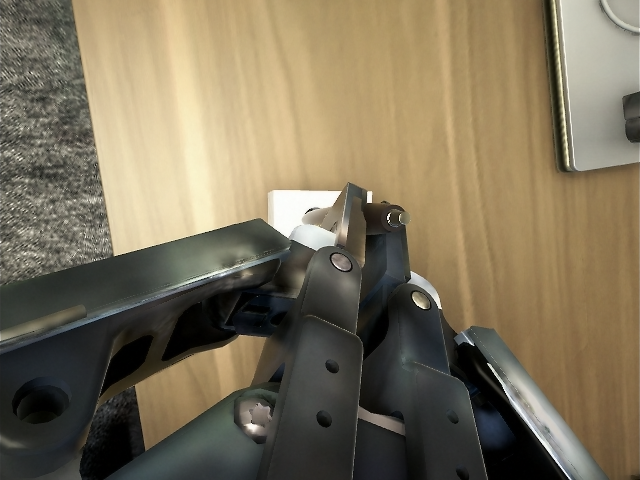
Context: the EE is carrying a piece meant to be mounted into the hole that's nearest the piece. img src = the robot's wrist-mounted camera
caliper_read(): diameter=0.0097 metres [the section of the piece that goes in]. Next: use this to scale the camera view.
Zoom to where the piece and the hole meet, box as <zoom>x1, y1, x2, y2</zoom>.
<zoom>260, 170, 360, 270</zoom>
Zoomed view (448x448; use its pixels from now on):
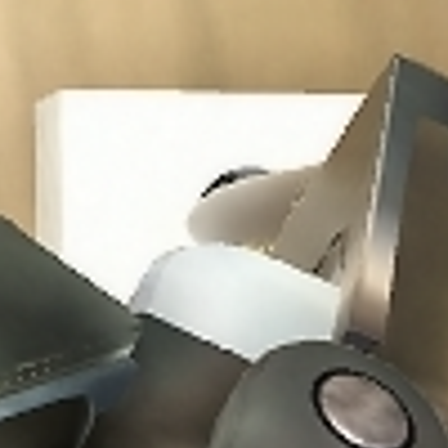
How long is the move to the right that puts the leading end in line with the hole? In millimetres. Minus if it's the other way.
5.9
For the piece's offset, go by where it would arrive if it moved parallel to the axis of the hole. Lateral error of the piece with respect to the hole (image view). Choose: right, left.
Left
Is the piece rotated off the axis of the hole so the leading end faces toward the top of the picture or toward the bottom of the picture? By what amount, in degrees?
Down, 1.5 degrees
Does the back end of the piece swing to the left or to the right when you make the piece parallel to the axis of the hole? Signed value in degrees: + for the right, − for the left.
-0.2
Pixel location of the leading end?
(206, 223)
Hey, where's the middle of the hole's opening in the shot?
(250, 224)
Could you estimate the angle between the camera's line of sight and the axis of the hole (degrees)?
10.9 degrees
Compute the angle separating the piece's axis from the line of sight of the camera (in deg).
9.8 degrees
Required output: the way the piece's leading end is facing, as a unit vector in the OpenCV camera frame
[-0.20, -0.04, 0.98]
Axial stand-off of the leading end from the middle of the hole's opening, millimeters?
Hard to tell from nearly end-on: about 0 to 12 mm. A side view would help.
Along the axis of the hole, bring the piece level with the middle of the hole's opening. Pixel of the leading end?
(203, 223)
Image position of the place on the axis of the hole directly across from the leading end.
(253, 225)
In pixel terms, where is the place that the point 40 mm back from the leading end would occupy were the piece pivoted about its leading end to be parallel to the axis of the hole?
(271, 232)
